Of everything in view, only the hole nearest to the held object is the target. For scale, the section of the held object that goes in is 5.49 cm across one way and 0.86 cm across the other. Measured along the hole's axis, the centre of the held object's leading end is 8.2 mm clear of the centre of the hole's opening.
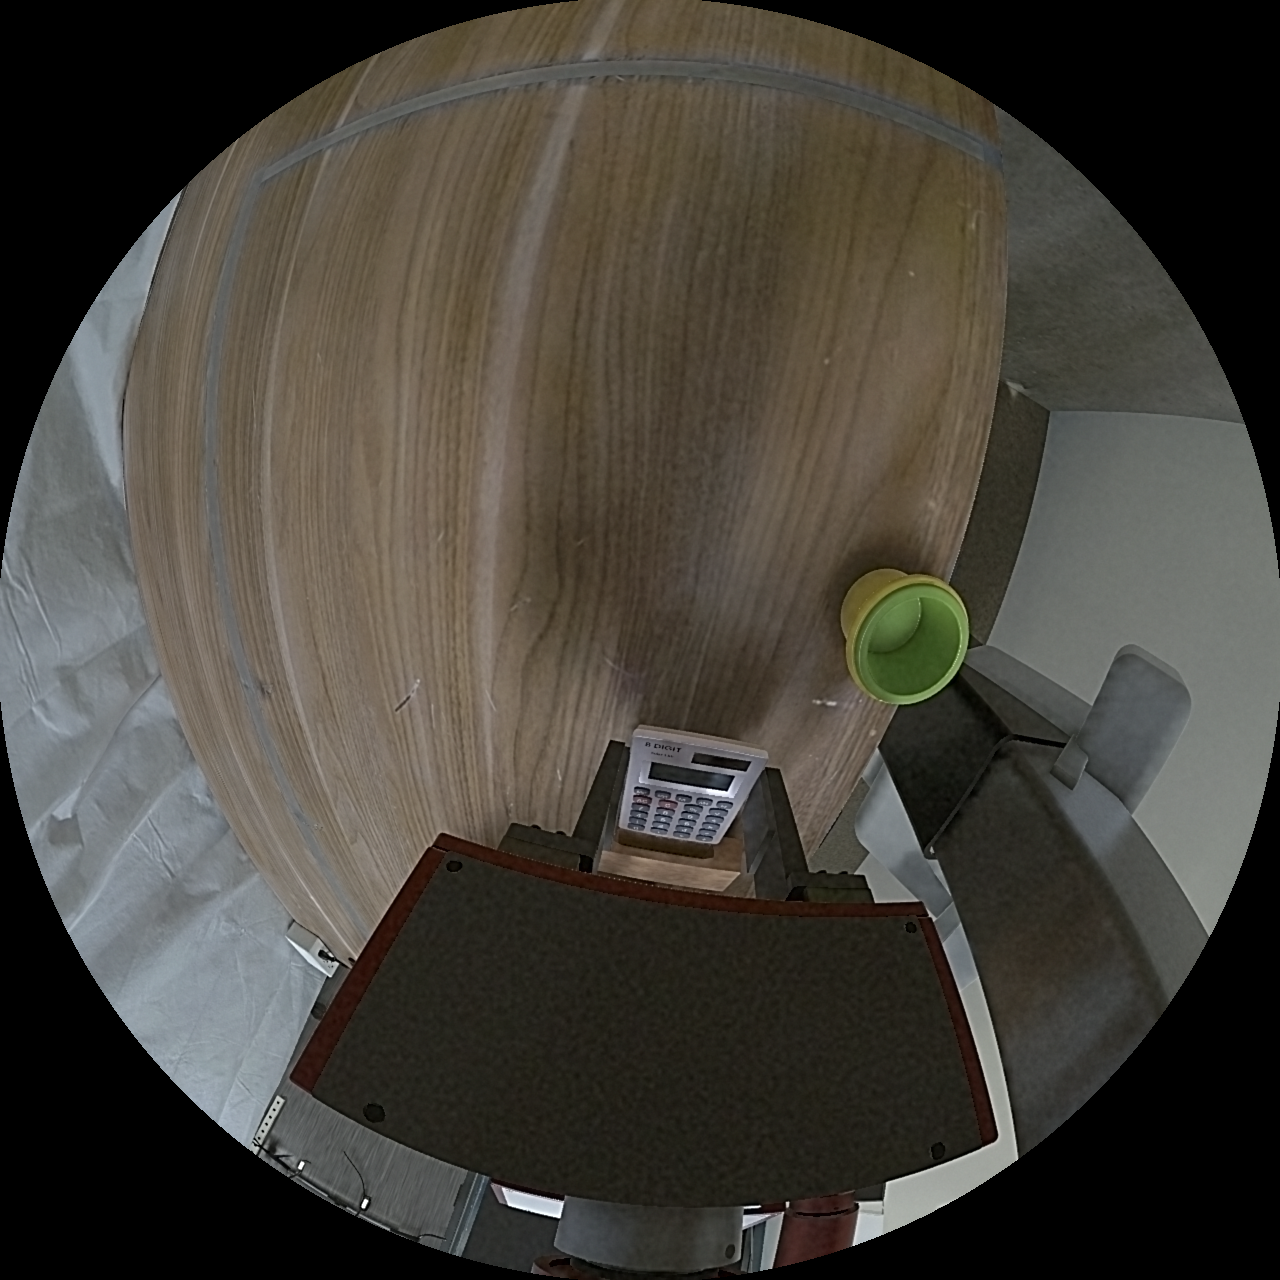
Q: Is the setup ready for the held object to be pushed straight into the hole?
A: No. Swing the held object's back end 4.0° toward the camera, pivoting on its leading end. Move the held object 4.2 mm toward the camera. Then guide it straight in.

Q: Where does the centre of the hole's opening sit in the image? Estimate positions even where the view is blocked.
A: [664, 844]

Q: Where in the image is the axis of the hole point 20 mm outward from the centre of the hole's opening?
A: [668, 831]

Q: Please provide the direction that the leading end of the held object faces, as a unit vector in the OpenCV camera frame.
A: [-0.10, 0.75, 0.65]

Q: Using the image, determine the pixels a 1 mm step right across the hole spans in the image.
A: 1.8

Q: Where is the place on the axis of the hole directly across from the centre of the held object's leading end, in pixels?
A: [666, 839]

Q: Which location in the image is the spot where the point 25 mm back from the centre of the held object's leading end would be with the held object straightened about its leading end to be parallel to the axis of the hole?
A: [674, 815]

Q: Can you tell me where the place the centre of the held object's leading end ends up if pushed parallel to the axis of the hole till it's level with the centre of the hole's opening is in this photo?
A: [666, 838]
